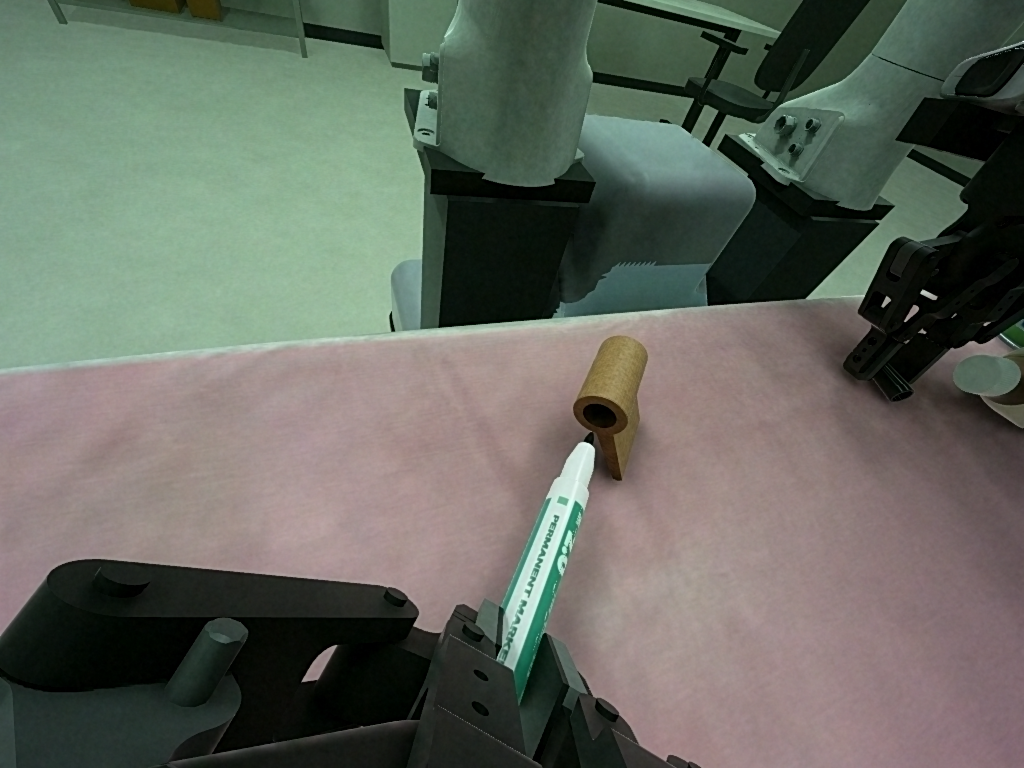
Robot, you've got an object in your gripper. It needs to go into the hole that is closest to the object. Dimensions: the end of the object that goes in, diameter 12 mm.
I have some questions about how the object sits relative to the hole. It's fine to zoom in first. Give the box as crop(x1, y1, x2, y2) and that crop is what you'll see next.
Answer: crop(530, 360, 680, 510)
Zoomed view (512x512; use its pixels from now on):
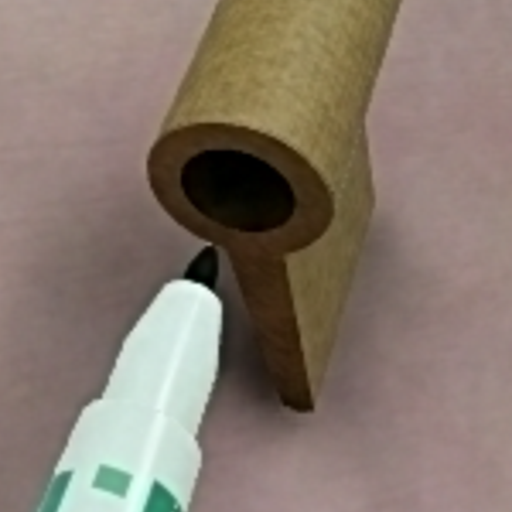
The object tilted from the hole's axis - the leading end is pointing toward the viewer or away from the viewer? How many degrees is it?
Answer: 1 degree away
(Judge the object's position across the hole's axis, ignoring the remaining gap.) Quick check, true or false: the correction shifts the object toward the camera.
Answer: True
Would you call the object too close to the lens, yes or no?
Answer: No
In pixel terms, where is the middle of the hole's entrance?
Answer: [237, 191]
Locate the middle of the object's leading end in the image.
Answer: [210, 250]
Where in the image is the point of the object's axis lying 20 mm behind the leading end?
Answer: [167, 366]
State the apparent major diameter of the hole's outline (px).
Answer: 120
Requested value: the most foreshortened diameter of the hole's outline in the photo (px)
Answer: 76
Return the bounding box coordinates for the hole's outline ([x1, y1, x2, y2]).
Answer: [180, 149, 295, 232]
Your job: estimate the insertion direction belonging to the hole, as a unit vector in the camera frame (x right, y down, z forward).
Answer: [0.41, -0.65, 0.63]
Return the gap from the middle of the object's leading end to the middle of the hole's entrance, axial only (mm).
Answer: 9.0
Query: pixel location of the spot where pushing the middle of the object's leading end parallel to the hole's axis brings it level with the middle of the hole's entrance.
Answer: [229, 203]
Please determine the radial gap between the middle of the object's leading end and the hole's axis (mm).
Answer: 3.0
